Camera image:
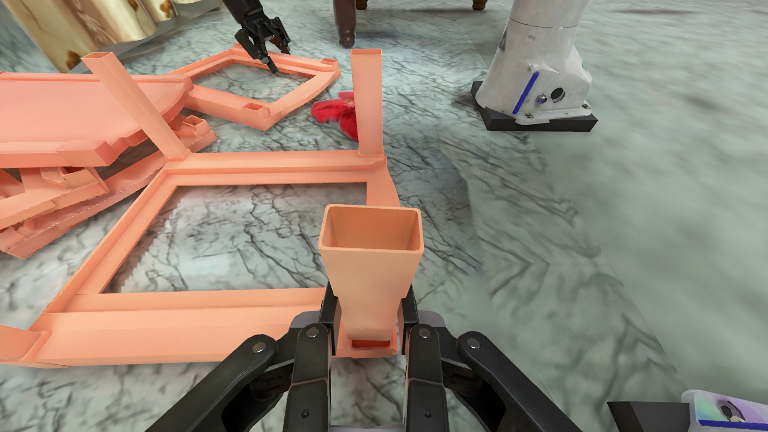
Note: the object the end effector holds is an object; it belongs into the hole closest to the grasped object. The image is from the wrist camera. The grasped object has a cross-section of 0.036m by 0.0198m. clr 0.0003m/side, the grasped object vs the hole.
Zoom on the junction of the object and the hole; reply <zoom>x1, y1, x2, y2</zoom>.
<zoom>320, 260, 450, 390</zoom>
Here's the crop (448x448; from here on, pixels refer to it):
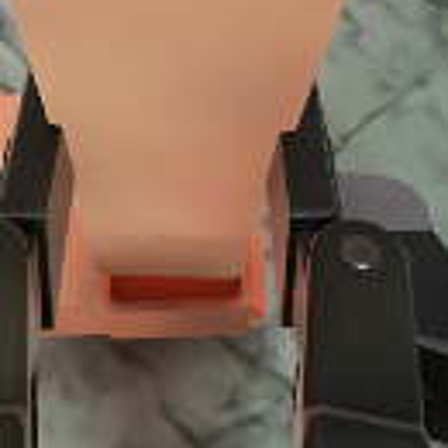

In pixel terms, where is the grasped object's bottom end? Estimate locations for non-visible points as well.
[170, 233]

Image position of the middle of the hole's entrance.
[171, 257]

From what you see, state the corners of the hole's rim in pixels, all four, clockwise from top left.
[102, 217], [242, 213], [245, 300], [97, 305]

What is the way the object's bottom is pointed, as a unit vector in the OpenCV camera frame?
[-0.05, 0.60, 0.80]

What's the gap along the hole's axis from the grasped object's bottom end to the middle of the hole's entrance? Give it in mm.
Can't tell exactly when looking along the axis: roughly 0 to 23 mm. A look from the side would help.

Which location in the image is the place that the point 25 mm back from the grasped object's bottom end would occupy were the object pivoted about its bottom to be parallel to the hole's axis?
[165, 205]

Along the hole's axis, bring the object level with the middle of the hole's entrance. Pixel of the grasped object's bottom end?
[171, 237]

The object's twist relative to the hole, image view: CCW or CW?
CW

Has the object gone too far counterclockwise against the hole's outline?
No

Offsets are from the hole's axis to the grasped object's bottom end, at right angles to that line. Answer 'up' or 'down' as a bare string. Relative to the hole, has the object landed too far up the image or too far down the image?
up

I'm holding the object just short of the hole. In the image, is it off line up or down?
up

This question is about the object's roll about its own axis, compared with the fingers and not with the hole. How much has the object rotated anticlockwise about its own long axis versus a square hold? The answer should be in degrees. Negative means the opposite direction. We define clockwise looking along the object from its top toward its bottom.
-1.7

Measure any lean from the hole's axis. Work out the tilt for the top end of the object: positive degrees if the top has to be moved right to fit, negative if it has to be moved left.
-3.2°

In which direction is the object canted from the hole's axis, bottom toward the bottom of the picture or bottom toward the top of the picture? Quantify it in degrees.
1.5 degrees up

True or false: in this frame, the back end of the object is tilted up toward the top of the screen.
False
